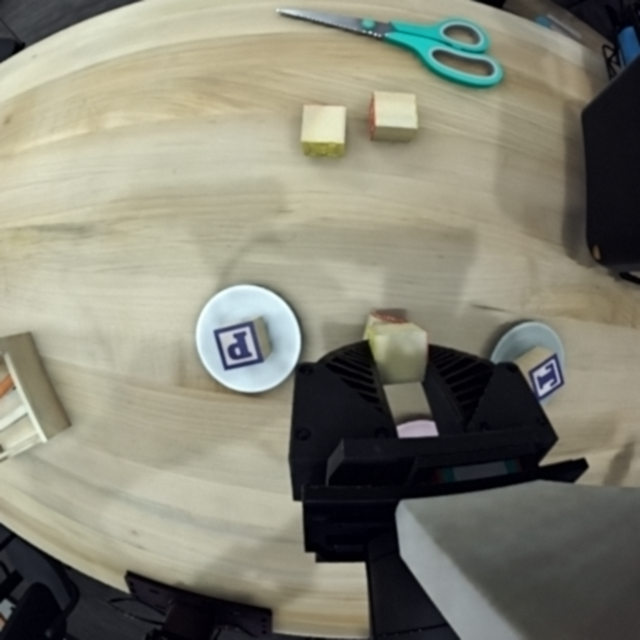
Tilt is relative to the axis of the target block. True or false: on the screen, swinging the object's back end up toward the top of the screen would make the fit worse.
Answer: False
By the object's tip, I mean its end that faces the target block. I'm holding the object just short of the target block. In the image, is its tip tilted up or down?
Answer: Up
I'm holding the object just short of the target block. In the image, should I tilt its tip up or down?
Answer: Down
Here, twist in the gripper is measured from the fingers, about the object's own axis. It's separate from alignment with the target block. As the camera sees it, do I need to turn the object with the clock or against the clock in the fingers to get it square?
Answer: with
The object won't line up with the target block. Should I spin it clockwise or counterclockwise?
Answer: Spin it 16° clockwise.
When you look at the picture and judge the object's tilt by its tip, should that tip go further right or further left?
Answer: The tip should go further right.
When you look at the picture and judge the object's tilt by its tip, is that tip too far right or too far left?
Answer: The tip is too far left.
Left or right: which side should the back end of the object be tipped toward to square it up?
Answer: Left
